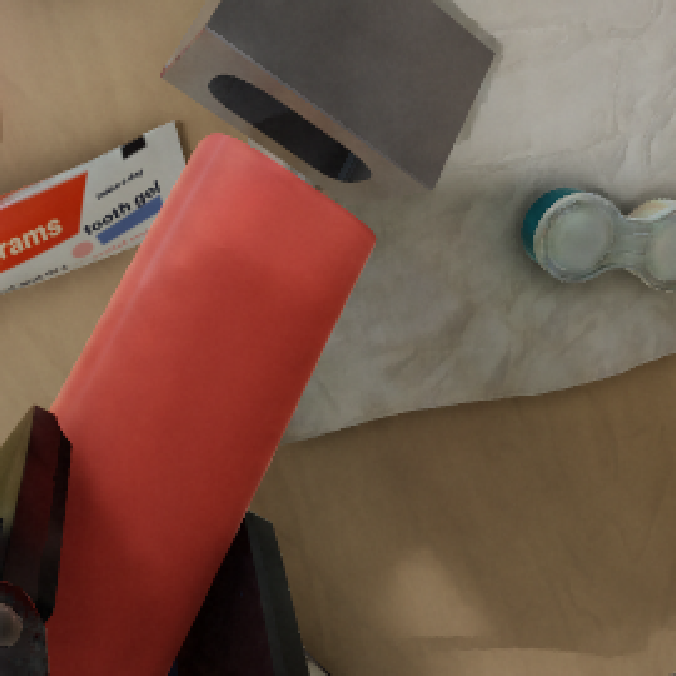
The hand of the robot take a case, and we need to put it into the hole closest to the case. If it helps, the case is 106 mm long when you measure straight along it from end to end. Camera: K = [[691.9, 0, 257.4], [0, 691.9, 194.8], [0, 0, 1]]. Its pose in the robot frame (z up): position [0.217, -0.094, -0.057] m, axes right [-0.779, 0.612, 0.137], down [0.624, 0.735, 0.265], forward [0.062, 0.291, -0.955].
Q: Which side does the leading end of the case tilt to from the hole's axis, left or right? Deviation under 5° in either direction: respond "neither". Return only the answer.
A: neither
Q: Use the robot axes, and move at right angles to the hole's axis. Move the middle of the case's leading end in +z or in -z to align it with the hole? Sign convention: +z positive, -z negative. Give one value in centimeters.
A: -1.19
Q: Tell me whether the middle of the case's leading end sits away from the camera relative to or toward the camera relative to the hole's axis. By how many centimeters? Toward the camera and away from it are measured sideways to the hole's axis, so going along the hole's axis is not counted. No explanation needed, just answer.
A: 1.20 cm toward
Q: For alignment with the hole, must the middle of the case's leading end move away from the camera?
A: yes
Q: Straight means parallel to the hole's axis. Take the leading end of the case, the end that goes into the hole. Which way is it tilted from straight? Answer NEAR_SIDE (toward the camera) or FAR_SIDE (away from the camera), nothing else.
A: FAR_SIDE
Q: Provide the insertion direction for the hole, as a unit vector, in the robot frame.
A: [-0.86, -0.25, -0.44]
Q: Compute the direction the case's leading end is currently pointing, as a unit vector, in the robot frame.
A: [-0.82, -0.21, -0.54]
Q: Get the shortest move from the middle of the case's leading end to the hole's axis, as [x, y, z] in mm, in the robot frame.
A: [6.3, -0.6, -11.9]
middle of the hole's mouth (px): (290, 131)
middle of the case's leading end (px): (289, 192)
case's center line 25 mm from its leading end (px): (235, 297)
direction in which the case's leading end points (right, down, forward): [0.43, -0.80, 0.41]
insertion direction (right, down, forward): [0.46, -0.84, 0.29]
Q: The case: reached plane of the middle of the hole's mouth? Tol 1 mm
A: no
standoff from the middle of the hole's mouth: 1.73 cm
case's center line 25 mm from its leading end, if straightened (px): (232, 299)
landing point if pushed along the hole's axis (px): (325, 124)
